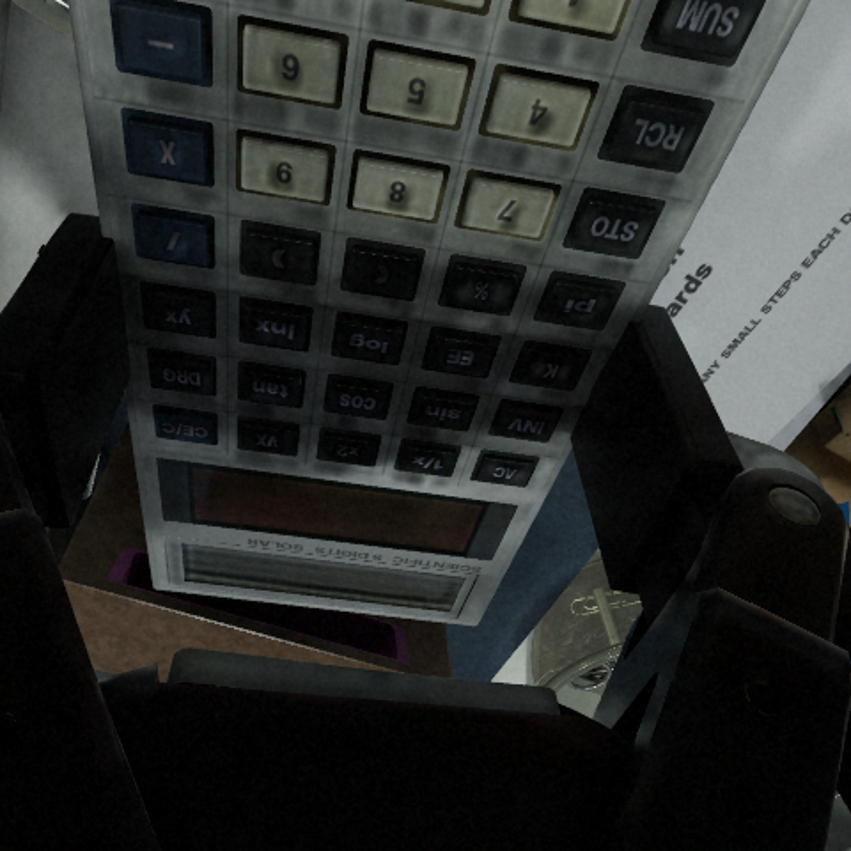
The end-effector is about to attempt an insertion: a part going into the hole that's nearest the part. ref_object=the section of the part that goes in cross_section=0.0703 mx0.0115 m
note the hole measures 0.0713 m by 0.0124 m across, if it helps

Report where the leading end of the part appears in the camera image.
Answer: (320,588)
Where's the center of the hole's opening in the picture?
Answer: (268,606)
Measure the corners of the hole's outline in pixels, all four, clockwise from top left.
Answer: (134,549), (395,625), (397,659), (122,583)
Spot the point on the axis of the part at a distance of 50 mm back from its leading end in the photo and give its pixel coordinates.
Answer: (351,418)
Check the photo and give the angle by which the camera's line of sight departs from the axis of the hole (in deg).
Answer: 47°
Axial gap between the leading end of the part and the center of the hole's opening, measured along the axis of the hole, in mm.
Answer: 23.7 mm
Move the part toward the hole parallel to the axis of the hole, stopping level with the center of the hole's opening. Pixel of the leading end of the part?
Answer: (285,656)
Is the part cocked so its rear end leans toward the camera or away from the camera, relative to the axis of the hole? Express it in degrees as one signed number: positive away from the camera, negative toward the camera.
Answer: -17
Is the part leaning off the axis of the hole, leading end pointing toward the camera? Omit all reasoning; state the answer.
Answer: no
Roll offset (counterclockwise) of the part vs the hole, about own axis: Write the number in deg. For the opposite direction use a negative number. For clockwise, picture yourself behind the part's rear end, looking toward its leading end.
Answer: 1
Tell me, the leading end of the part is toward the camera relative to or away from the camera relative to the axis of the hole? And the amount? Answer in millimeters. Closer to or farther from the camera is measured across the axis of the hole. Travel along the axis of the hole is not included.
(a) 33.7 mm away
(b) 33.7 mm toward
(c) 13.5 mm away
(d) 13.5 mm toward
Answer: d
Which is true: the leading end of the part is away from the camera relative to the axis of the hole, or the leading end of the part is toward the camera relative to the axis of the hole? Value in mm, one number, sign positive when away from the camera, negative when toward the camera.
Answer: -13.5
